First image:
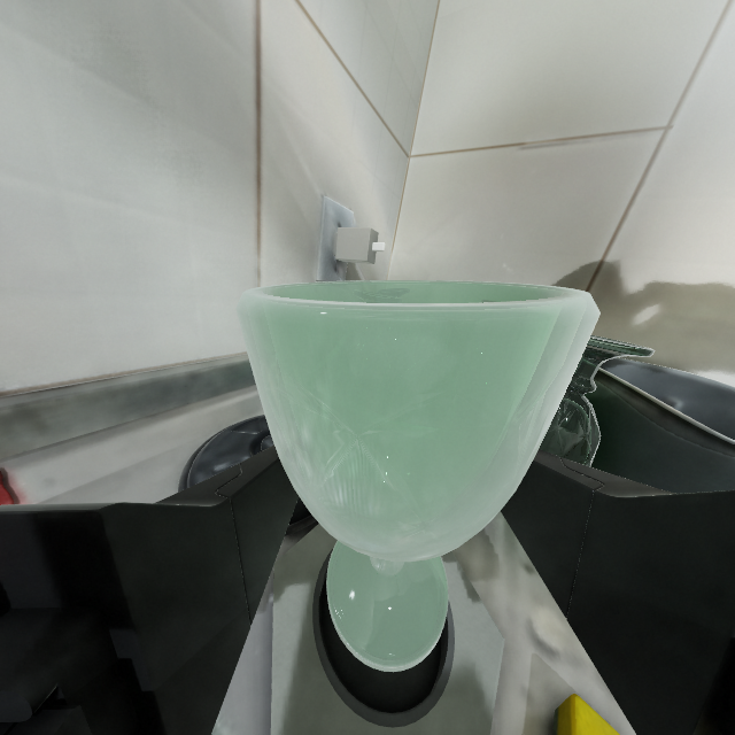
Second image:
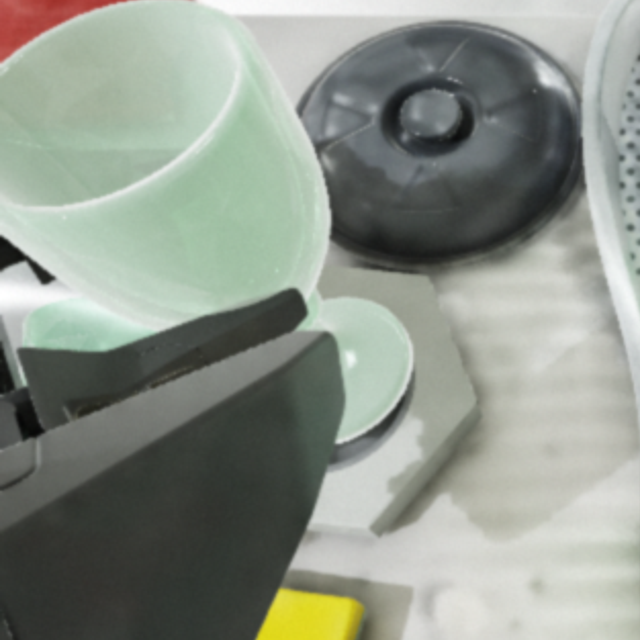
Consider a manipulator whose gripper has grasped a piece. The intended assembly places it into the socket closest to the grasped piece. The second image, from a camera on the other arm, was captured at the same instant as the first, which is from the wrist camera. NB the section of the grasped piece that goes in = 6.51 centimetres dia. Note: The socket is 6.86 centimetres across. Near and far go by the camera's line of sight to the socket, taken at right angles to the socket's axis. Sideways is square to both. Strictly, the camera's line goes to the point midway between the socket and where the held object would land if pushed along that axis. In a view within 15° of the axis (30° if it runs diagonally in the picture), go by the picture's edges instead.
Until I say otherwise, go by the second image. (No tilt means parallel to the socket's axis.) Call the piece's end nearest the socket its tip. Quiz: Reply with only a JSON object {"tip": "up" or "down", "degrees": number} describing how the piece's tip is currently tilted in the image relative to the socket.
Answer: {"tip": "down", "degrees": 6.7}

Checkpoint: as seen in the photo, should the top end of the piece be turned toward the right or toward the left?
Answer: right

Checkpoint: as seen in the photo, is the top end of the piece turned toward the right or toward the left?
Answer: left

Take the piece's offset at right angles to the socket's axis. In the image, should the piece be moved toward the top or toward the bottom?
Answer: Bottom

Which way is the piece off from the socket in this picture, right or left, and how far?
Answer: Right, 6.0 mm

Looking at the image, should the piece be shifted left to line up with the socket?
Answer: Yes
